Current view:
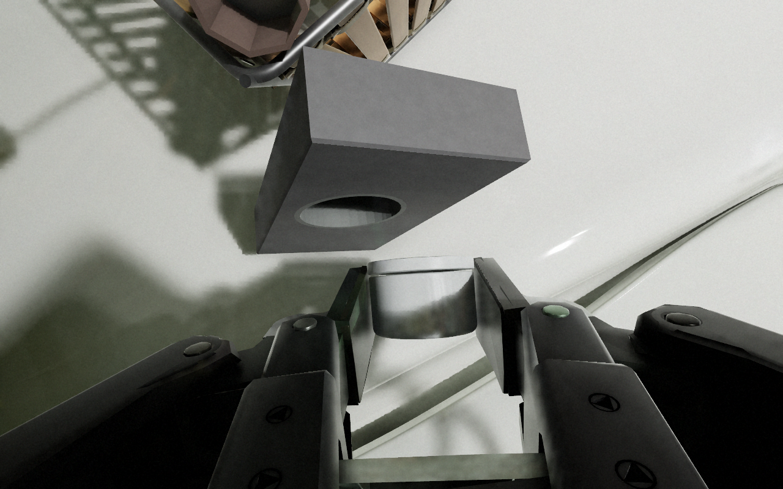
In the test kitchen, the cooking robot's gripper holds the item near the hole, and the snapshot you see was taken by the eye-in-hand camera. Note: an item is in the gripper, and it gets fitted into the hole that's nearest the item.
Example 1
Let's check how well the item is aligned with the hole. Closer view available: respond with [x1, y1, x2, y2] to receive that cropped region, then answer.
[190, 20, 590, 420]
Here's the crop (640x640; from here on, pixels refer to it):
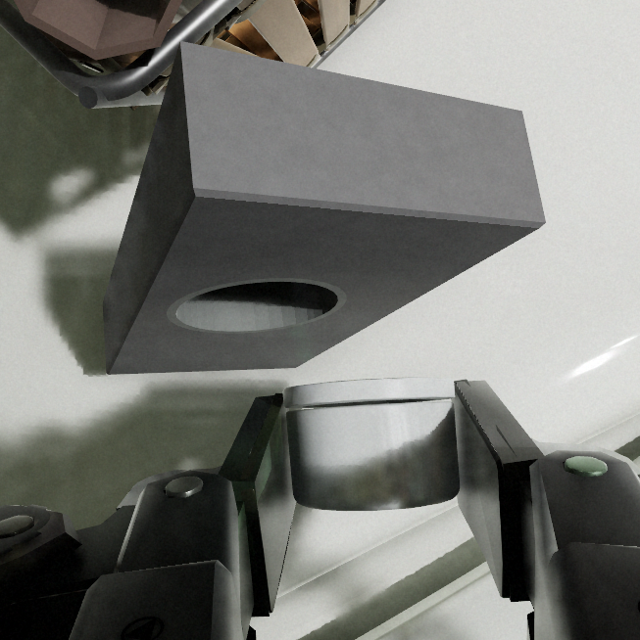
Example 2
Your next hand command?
Tilt the item's rear end 4° right and 5° to the near side, pivoting on its leading end. Move the item 18.8 mm left and 7.4 mm to the far side. Then slide it straight in.
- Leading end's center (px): [367, 384]
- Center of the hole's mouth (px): [258, 309]
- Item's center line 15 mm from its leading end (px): [372, 468]
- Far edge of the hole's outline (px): [266, 329]
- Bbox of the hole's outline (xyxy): [176, 281, 337, 331]
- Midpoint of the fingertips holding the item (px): [370, 436]
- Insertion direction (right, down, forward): [-0.12, -0.97, 0.20]
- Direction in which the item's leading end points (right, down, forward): [-0.06, -0.99, 0.11]
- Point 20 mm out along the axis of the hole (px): [268, 408]
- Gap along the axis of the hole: 18.8 mm
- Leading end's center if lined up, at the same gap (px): [268, 402]
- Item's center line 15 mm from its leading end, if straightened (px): [378, 467]
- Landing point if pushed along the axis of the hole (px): [353, 286]
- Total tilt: 7°
